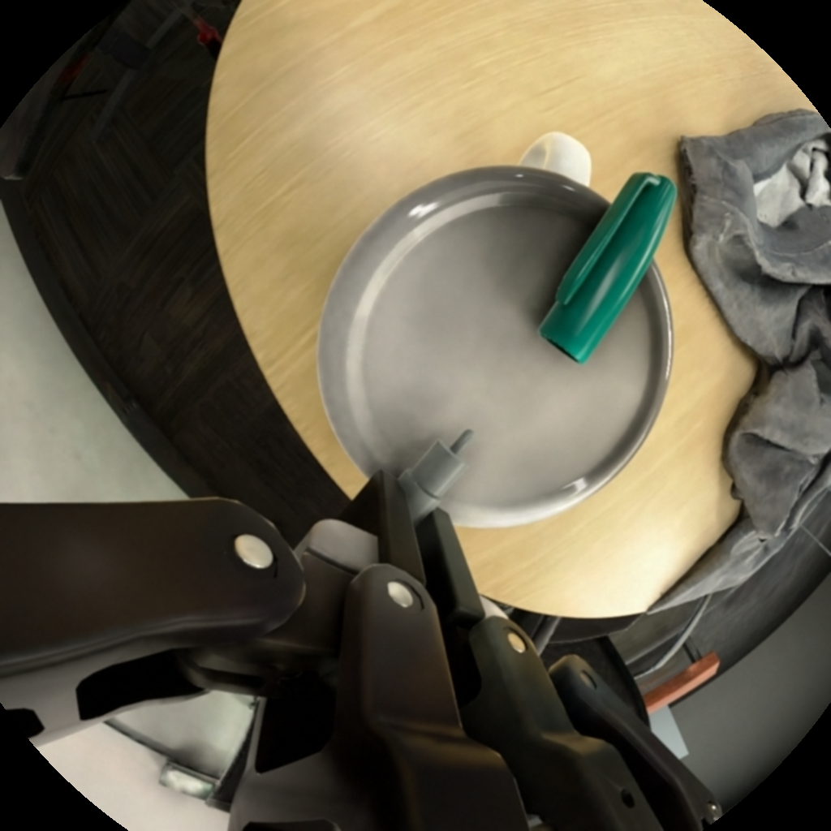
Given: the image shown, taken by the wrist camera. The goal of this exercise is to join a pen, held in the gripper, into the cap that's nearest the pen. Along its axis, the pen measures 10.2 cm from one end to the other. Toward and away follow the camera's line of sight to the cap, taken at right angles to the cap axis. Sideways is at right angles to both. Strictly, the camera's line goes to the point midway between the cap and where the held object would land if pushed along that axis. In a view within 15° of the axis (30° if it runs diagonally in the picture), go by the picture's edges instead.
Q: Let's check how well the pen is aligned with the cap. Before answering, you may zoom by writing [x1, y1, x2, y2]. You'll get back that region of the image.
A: [290, 270, 610, 590]
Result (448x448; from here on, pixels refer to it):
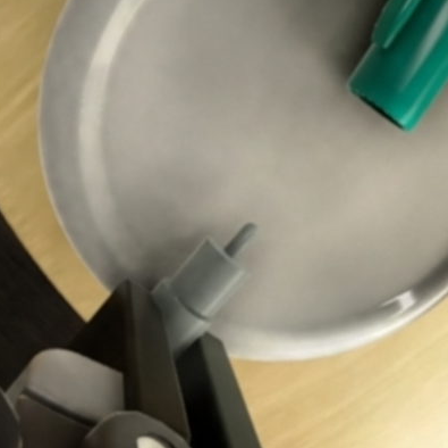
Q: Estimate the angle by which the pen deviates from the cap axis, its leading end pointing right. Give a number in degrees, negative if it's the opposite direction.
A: 3
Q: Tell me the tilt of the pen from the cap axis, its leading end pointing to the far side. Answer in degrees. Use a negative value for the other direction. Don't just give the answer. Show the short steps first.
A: Leading end at (255, 224)
20 mm back along its center line: (178, 313)
If it were straight, that would be at (188, 311)
The difference has a component of 10.0 px to the near side
At about 2.72 px/mm, that's 10.0 / 2.72 = 3.7 mm
Its rear end leans asin(3.7 / 20) = 11° that way, so its leading end points to the far side
=> 11
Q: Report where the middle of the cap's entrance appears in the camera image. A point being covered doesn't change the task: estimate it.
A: (377, 109)
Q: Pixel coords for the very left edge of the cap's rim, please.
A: (349, 88)
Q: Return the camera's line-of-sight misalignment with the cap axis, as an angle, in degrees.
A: 85°
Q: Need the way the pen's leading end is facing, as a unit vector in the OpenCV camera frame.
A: [0.63, -0.76, -0.15]
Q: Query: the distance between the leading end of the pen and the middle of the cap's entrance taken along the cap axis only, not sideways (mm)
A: 26.4 mm
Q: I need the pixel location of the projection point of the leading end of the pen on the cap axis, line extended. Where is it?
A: (279, 242)
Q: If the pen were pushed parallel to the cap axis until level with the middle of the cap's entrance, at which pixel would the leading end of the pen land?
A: (352, 90)
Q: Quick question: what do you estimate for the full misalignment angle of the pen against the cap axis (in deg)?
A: 11°
